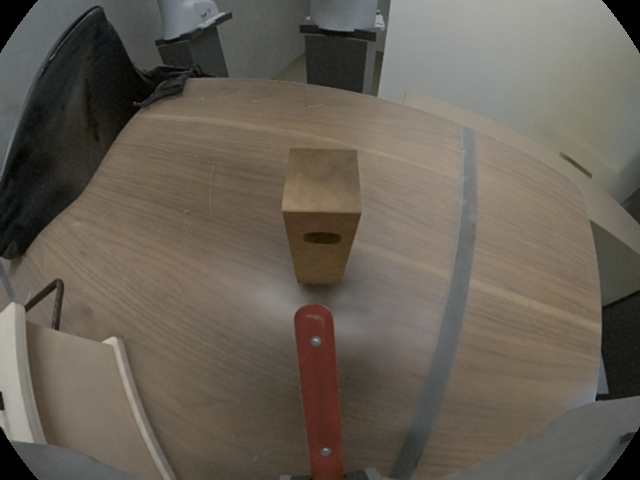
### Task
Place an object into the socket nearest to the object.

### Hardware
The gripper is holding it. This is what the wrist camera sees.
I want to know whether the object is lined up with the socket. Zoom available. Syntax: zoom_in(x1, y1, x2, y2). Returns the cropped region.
zoom_in(160, 170, 450, 460)
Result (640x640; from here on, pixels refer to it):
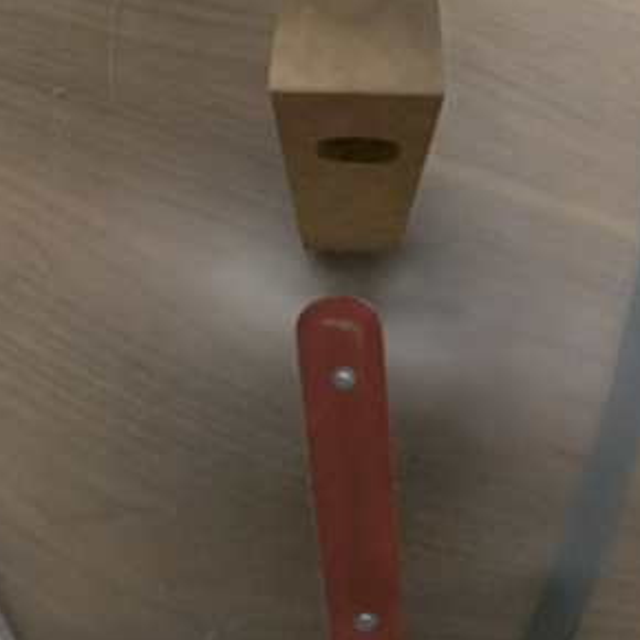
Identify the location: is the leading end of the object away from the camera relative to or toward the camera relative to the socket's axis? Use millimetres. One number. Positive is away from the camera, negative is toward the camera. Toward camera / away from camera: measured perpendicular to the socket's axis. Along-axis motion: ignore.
+5.8
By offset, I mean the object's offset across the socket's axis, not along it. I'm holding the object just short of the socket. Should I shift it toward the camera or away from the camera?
I should shift it toward the camera.
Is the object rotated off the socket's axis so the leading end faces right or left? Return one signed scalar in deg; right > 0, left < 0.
-6
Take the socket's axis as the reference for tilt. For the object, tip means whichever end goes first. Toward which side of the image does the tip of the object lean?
Left
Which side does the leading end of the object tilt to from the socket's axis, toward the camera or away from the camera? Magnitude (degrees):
Toward, 1°
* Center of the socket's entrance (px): (358, 150)
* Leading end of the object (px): (336, 297)
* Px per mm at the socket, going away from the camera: 2.2
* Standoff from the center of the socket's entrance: 30.3 mm
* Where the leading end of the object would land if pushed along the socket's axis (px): (340, 162)
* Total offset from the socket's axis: 6.9 mm
